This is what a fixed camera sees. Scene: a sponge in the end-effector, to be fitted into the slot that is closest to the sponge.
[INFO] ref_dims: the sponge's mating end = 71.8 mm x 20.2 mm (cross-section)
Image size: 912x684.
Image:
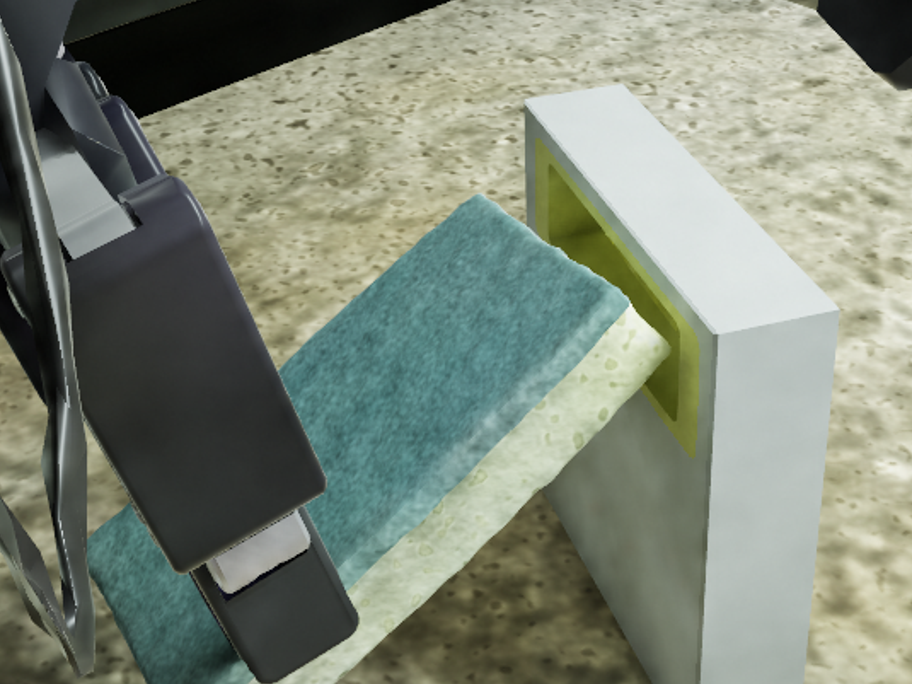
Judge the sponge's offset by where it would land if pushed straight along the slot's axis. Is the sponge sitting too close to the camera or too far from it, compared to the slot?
Too close
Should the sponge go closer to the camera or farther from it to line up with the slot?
Farther
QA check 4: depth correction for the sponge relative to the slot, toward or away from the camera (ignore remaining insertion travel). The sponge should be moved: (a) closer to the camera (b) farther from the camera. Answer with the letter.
b
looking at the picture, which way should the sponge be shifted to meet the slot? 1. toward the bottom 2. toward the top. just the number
1
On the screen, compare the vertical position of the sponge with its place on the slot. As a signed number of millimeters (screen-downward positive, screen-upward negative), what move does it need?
+5.5 mm
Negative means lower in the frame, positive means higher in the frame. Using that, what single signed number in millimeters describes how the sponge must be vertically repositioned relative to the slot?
-5.5 mm
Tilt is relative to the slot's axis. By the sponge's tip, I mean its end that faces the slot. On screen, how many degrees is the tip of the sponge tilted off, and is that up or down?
32°, up
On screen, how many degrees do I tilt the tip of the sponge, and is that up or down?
32°, down
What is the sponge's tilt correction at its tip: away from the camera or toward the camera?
The tip needs 7° away from the camera.
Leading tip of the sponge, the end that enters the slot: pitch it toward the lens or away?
Away
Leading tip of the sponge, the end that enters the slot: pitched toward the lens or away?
Toward the lens
